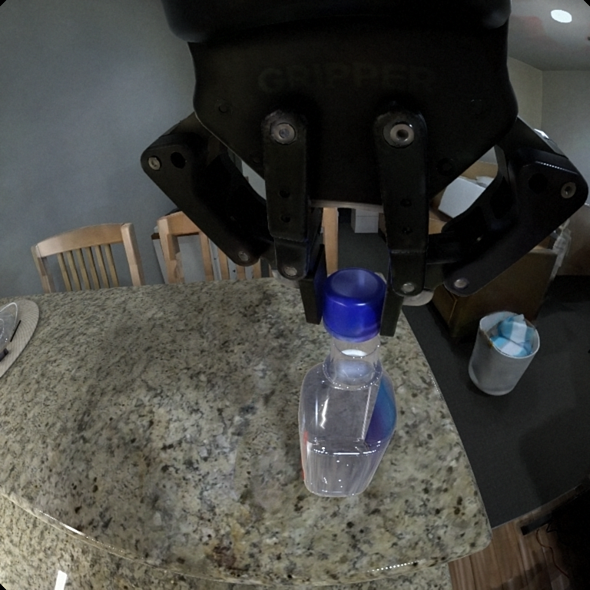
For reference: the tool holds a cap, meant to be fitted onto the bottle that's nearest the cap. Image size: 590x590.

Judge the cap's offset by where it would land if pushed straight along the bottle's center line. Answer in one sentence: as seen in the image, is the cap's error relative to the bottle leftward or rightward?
Its error is leftward.

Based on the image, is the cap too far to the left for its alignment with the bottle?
Yes

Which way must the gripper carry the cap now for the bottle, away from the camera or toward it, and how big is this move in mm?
Toward the camera, 7 mm.

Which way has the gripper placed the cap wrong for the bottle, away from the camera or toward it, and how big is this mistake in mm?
Away from the camera, 7 mm.

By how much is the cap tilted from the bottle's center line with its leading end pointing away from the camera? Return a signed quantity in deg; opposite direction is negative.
6

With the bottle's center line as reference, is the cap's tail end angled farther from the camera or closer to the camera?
closer
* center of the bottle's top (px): (356, 341)
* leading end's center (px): (352, 320)
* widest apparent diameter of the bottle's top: 49 px
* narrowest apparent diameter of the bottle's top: 33 px
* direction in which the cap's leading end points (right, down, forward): [0.08, 0.77, 0.63]
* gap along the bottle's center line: 8 mm
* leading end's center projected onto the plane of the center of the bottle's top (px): (351, 332)
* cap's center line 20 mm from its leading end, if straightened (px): (355, 286)
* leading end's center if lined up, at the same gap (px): (357, 329)
